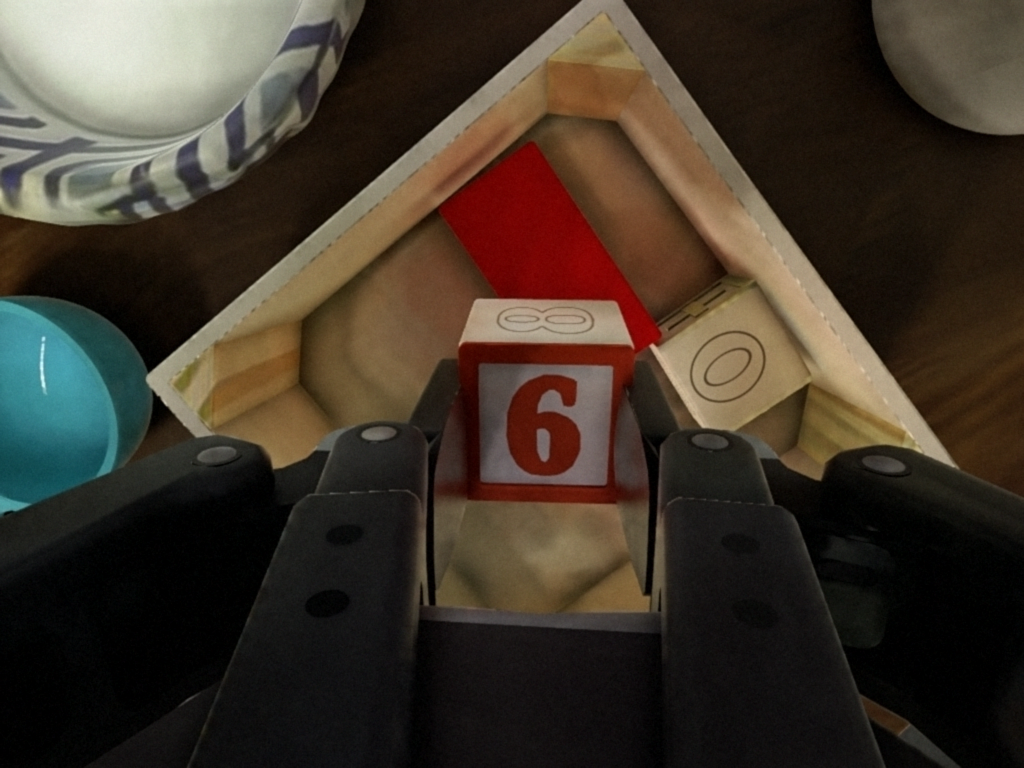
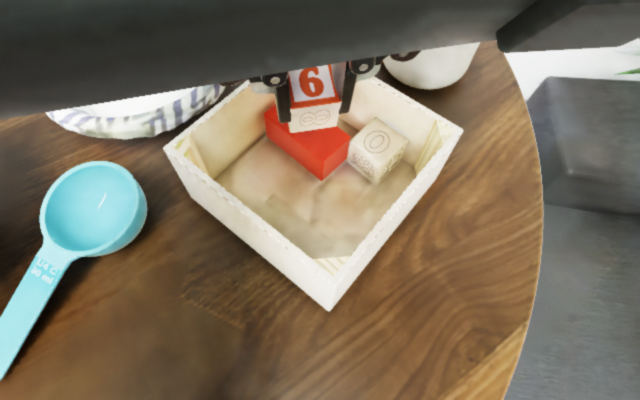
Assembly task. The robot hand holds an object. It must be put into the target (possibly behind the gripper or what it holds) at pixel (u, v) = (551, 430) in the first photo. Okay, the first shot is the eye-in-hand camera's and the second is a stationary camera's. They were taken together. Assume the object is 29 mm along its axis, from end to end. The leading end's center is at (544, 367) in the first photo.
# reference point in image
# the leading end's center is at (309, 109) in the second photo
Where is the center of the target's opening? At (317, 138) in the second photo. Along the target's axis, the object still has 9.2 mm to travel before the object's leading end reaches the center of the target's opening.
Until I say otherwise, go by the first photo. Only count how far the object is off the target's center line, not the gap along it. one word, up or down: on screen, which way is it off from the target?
up
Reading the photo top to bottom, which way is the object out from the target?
Toward the top
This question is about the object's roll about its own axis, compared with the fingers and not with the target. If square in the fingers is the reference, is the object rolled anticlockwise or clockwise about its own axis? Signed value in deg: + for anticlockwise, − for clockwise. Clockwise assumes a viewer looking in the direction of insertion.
-0.3
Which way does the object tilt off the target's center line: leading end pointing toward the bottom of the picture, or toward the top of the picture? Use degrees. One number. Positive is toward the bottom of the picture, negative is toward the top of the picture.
-10.2
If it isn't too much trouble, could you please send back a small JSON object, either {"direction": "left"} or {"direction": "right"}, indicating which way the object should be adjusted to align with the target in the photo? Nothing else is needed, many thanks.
{"direction": "right"}
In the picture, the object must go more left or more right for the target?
More right
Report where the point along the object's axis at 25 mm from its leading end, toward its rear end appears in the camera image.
(543, 416)
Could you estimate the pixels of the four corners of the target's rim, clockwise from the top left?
(170, 382), (603, 11), (942, 480), (509, 766)
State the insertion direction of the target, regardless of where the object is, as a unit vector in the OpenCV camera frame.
[0.05, -0.19, 0.98]
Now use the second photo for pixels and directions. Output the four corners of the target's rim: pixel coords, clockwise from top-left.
(172, 147), (305, 39), (454, 130), (333, 276)
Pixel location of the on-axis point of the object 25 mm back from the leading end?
(310, 85)
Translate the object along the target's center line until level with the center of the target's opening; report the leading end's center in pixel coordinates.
(309, 119)
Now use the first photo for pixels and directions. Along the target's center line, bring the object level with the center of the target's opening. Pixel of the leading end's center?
(544, 360)
